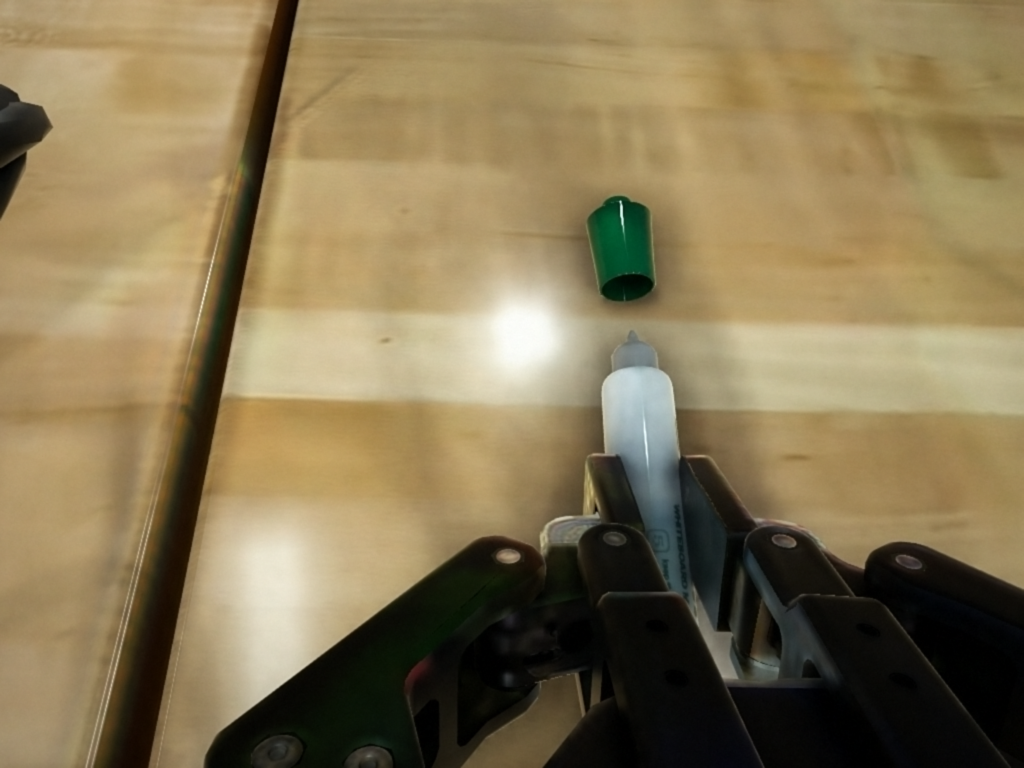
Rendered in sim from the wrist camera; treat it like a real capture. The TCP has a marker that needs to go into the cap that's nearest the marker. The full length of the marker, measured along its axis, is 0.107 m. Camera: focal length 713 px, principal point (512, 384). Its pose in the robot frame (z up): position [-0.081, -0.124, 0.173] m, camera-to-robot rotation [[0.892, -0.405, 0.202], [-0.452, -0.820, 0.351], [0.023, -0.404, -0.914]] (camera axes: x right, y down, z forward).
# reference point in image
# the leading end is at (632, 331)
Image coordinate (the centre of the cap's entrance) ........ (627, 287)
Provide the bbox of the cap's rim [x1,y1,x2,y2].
[601, 273, 652, 300]
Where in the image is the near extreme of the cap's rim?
(625, 274)
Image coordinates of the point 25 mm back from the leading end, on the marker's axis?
(638, 416)
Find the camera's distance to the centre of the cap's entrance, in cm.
19.5 cm
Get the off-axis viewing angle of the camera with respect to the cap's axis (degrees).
60
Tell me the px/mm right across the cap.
3.8
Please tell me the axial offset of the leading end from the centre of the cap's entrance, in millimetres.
12.0
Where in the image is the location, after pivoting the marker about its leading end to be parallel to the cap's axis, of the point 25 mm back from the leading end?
(643, 419)
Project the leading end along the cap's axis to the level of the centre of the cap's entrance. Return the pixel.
(626, 292)
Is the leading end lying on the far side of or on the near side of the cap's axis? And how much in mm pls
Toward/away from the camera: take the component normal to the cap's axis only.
2.2 mm to the far side
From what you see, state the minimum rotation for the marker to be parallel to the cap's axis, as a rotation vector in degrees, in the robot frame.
[5, -2, 4]
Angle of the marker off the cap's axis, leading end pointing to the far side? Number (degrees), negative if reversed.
6
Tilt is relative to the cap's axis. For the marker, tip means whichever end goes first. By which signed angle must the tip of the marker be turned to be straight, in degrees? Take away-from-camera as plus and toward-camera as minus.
-6°
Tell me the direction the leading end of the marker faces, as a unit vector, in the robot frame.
[0.46, 0.88, -0.08]
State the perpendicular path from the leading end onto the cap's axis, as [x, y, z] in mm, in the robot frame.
[-0.3, 0.1, 2.2]
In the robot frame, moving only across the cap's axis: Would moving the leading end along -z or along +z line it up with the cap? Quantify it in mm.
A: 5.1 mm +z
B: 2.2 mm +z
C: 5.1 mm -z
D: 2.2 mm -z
B
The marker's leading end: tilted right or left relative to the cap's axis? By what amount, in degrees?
2° right
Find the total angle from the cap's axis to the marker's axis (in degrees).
6
